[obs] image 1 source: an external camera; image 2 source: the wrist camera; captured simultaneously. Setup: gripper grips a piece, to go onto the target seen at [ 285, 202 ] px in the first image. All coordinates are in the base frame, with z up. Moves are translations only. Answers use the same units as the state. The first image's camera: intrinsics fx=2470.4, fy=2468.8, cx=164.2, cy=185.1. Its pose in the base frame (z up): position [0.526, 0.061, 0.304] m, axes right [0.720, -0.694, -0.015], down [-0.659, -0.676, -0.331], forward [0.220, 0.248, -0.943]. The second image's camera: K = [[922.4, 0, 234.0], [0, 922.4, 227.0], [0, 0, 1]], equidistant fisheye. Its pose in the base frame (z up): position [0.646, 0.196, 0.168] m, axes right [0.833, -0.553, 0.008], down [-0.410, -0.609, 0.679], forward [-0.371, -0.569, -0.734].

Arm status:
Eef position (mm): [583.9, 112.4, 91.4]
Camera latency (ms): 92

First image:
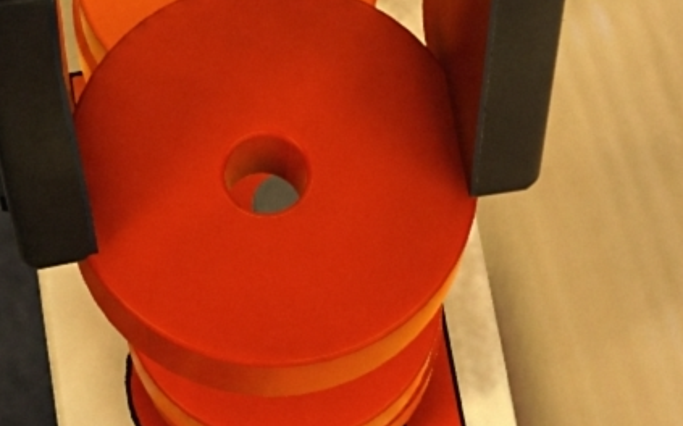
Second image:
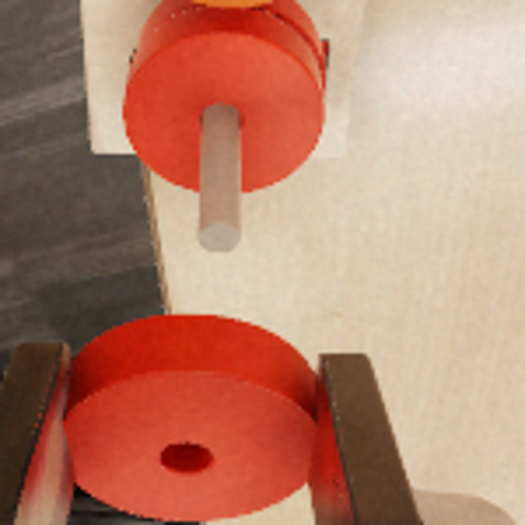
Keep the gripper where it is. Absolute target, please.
[583.9, 112.4, 91.4]
